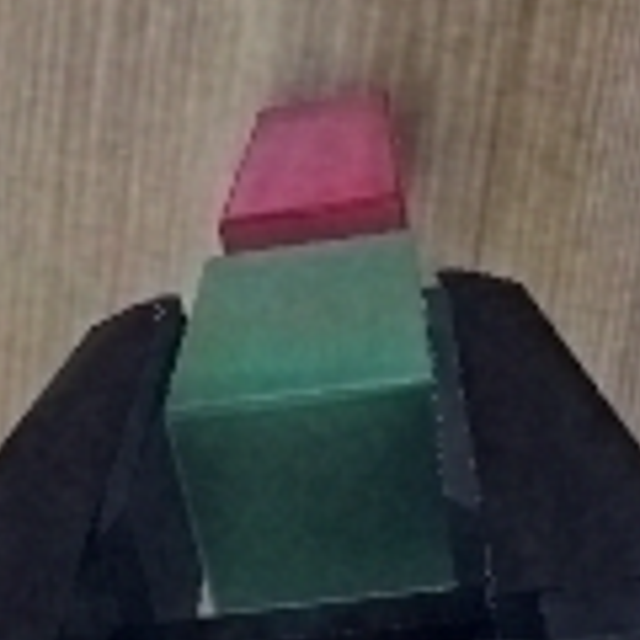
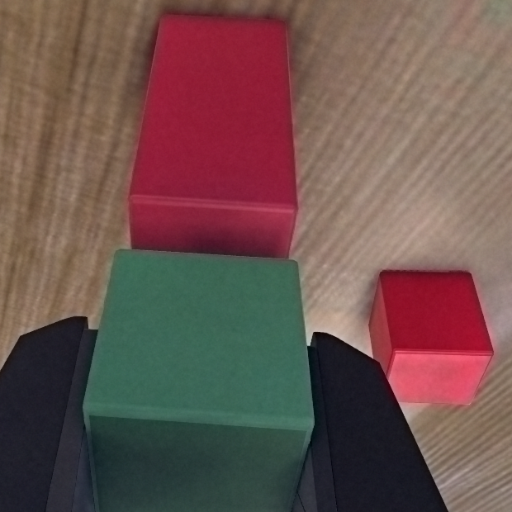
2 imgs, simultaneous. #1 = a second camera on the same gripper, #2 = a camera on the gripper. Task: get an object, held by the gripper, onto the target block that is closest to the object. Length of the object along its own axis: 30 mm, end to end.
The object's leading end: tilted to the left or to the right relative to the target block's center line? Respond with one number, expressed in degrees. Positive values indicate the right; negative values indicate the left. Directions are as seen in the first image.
-1
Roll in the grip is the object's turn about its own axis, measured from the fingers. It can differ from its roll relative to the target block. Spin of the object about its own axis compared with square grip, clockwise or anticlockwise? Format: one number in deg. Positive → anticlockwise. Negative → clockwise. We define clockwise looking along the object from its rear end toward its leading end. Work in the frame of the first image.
+1
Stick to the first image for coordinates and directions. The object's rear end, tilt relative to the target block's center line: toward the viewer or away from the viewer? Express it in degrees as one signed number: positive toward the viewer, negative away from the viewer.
-6
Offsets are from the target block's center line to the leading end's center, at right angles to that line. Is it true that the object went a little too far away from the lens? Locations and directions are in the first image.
No
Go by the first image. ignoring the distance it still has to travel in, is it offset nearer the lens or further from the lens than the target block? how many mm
nearer the lens, 1.0 mm
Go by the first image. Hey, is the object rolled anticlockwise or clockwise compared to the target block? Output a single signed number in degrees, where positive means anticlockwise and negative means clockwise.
0
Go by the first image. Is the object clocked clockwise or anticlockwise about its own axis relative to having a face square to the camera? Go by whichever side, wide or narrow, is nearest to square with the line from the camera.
anticlockwise
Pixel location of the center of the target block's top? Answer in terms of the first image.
(324, 297)
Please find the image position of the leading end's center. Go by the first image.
(324, 330)
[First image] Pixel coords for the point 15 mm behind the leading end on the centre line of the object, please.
(322, 407)
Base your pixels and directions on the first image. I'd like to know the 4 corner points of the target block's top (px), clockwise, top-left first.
(214, 222), (404, 195), (430, 369), (248, 394)
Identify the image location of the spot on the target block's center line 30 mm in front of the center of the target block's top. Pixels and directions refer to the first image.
(316, 422)
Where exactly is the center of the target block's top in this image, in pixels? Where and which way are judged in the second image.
(209, 259)
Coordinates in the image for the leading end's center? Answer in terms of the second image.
(202, 312)
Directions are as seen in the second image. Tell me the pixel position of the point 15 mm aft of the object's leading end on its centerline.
(198, 386)
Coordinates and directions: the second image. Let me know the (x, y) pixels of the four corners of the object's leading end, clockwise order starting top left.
(114, 245), (299, 256), (278, 371), (120, 360)
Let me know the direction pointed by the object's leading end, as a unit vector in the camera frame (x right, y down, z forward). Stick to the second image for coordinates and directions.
[0.06, -0.62, 0.78]
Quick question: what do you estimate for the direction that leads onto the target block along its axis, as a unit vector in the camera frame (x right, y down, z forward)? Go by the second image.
[0.07, -0.71, 0.70]
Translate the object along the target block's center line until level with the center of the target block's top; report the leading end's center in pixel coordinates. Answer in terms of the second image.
(205, 262)
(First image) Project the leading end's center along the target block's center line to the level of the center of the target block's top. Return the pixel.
(327, 291)
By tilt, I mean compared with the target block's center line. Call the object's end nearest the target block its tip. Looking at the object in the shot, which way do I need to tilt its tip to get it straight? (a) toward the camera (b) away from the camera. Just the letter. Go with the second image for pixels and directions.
a
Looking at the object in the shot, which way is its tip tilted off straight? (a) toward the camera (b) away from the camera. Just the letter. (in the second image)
b
